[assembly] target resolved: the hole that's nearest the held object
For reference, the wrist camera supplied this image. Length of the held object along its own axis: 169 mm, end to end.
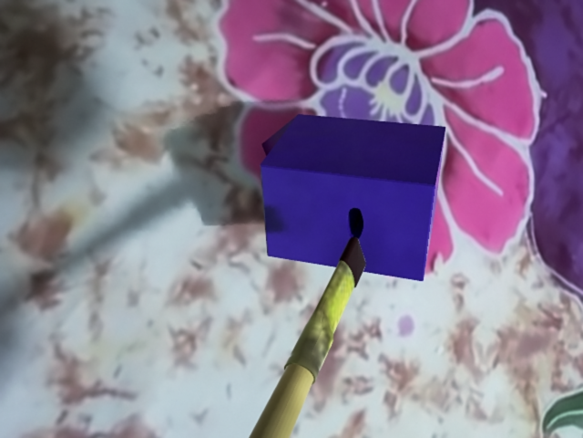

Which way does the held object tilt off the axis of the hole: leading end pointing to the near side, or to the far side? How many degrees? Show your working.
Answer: If it were straight, the held object would be seen about 38° from end-on
It's seen about 45° from end-on
Its rear end leans 45 - 38 = 7° to the far side, so its leading end points to the near side
Answer: Near side, 7 degrees
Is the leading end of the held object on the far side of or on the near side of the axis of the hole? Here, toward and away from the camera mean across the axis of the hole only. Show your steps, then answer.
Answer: Leading end at (358, 250), hole at (354, 223)
Gap along the axis ≈ 16.8 mm
Pushed straight in, it lands at (370, 216)
Its miss has a component of 12.1 px to the near side
Scale that way ≈ 2.8 px/mm
Offset = 12.1 / 2.8 = 4.3 mm
Answer: Near side
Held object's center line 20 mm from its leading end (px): (333, 303)
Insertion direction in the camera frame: [0.30, -0.54, 0.79]
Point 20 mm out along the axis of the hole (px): (339, 264)
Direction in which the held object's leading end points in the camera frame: [0.39, -0.60, 0.70]
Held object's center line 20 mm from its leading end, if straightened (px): (341, 299)
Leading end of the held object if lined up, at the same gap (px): (342, 257)
